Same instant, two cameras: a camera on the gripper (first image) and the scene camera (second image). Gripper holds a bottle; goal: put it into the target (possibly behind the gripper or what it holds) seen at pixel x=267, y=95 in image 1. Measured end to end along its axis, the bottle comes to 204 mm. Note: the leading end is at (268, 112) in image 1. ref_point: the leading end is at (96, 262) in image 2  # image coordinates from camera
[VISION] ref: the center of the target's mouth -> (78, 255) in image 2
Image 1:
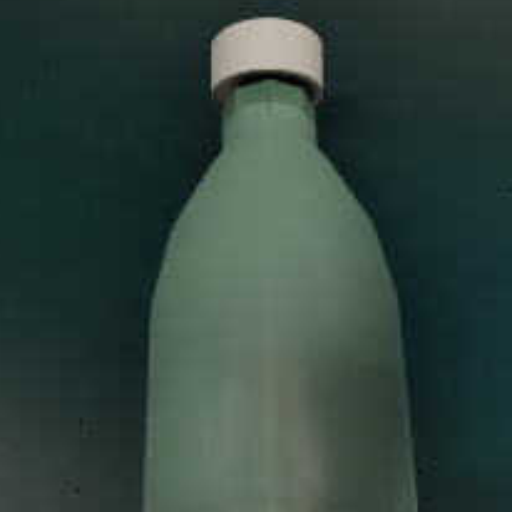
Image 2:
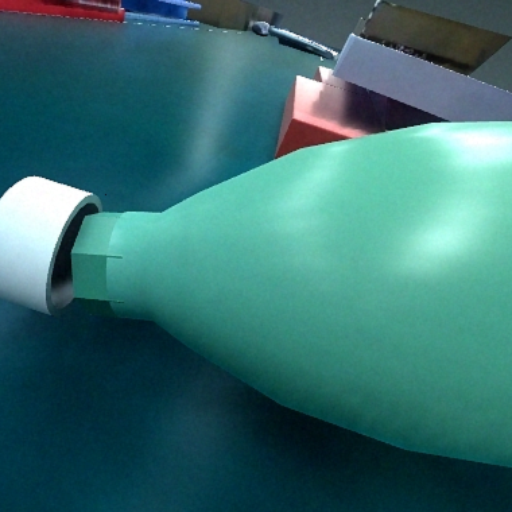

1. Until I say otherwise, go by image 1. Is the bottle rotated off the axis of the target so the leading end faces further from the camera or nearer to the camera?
Further

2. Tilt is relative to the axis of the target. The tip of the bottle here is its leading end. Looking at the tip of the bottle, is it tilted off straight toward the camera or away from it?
Away

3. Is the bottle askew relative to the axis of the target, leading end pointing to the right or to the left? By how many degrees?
0.6 degrees left

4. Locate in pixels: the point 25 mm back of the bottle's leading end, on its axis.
(270, 185)

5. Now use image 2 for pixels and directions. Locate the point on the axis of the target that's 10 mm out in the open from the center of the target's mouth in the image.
(117, 268)

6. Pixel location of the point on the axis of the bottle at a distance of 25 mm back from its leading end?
(198, 270)

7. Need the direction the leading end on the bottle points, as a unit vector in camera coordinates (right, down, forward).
[-0.98, -0.08, 0.20]

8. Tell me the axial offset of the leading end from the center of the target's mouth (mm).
5

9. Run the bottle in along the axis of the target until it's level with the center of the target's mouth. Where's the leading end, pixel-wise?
(78, 256)

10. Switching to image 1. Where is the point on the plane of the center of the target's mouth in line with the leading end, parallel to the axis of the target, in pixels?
(268, 96)
